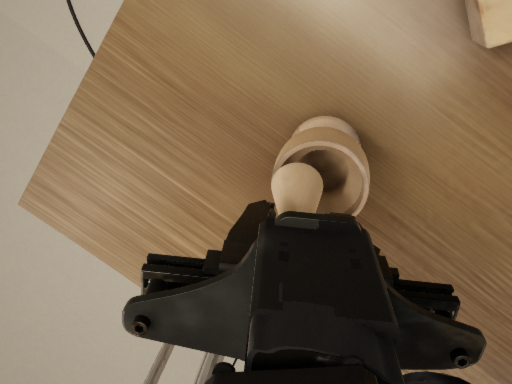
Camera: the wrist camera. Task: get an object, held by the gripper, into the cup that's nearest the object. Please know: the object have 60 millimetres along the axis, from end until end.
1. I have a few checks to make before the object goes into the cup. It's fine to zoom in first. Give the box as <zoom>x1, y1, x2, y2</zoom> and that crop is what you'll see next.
<zoom>180, 80, 410, 310</zoom>
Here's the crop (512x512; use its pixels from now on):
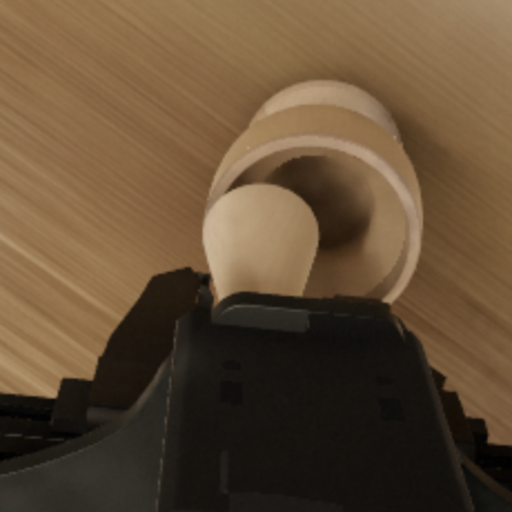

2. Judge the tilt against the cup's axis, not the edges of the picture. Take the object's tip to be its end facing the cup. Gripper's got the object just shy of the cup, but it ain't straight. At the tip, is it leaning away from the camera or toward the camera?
Toward

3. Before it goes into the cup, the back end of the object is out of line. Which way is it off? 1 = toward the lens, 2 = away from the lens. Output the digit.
2

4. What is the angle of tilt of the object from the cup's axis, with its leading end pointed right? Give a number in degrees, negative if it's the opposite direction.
-5.2

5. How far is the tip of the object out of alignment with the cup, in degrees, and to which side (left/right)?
5.2 degrees, left
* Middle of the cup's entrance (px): [310, 238]
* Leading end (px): [260, 235]
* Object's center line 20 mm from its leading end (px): [259, 281]
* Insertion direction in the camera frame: [0.17, -0.39, 0.90]
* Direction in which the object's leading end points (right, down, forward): [0.08, -0.47, 0.88]
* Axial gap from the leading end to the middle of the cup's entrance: 3.6 mm
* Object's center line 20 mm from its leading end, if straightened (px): [251, 273]
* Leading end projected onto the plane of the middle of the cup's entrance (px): [262, 229]
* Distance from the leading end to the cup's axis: 10.7 mm
